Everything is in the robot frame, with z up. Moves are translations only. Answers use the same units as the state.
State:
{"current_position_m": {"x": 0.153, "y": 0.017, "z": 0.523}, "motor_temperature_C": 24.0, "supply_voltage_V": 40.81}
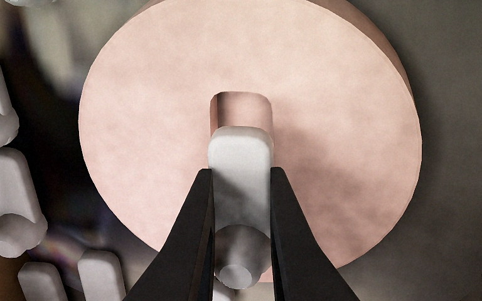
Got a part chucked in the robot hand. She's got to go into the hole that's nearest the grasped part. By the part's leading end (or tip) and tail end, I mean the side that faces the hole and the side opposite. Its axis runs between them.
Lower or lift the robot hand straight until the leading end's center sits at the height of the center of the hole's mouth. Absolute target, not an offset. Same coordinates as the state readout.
{"x": 0.153, "y": 0.017, "z": 0.503}
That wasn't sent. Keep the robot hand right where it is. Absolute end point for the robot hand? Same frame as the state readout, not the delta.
{"x": 0.153, "y": 0.017, "z": 0.523}
